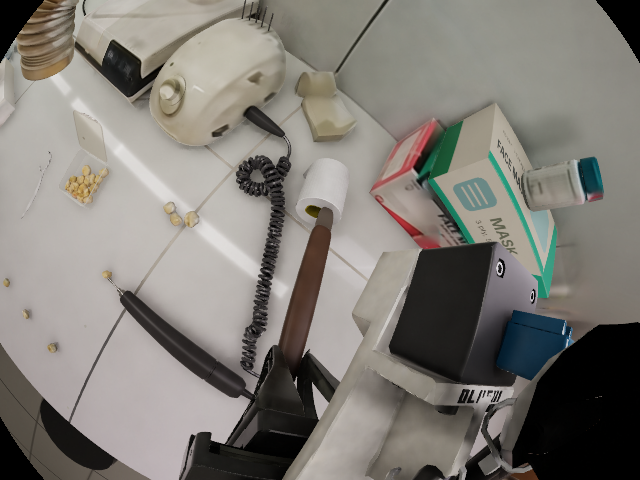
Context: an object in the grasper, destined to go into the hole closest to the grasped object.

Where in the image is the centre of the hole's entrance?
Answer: (317, 213)

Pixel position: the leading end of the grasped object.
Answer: (328, 208)

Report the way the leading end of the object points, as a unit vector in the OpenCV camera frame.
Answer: [0.22, -0.82, 0.52]

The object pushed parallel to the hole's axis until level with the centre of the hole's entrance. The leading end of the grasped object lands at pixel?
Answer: (328, 207)

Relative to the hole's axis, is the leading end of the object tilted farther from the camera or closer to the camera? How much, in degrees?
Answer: Farther, 1°

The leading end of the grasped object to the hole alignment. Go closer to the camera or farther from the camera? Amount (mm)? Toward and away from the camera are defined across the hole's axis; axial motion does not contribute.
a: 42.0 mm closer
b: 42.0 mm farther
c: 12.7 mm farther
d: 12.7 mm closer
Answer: c

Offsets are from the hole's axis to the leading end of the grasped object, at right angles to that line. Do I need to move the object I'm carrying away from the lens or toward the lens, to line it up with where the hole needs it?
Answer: I need to move it away from the lens.
